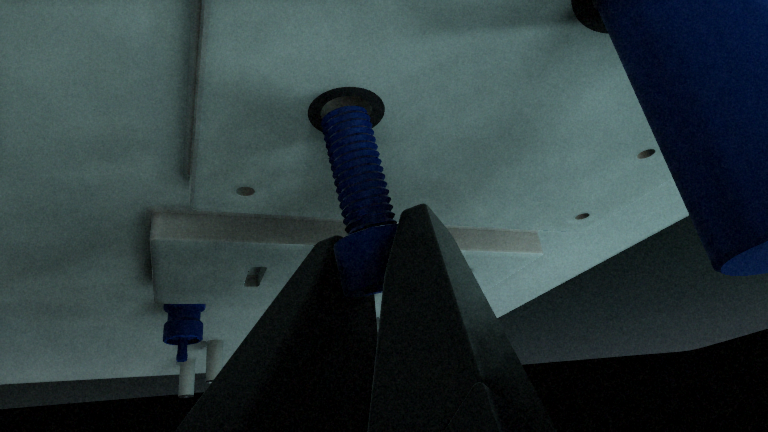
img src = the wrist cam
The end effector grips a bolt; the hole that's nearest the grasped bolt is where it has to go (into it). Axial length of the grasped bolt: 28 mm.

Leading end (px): [344, 118]
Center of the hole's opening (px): [346, 113]
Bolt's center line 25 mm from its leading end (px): [380, 265]
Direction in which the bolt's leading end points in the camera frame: [-0.24, -0.94, 0.25]
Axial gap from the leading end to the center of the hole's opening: 2.8 mm
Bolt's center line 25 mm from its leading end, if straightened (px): [360, 259]
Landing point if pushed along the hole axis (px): [343, 104]

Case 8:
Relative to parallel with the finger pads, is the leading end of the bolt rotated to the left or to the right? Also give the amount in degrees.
0 degrees

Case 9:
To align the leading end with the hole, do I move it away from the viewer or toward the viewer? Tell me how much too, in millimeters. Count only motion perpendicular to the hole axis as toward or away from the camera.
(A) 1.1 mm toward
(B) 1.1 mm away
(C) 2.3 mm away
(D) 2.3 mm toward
C

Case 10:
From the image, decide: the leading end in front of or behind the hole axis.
In front

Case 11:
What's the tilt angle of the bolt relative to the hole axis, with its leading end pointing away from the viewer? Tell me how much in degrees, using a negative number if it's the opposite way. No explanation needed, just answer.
-12

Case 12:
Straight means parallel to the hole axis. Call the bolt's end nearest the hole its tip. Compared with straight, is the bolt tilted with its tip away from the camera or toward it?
It's tilted with its tip toward the camera.

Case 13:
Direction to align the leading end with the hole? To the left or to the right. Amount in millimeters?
Right, 0.4 mm

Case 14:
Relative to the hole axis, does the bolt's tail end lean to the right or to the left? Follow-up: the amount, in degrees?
Right, 7 degrees
